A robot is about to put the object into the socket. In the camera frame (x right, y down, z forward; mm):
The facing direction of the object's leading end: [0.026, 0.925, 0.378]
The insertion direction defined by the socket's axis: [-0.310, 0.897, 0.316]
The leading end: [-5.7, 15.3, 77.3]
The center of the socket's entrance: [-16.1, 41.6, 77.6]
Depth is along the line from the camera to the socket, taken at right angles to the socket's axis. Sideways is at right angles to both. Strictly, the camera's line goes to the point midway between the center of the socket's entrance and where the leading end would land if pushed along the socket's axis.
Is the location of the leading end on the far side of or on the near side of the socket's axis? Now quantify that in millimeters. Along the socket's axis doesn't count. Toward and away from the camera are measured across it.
far side, 8.5 mm
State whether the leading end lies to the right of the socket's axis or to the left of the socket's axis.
right
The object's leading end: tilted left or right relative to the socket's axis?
right
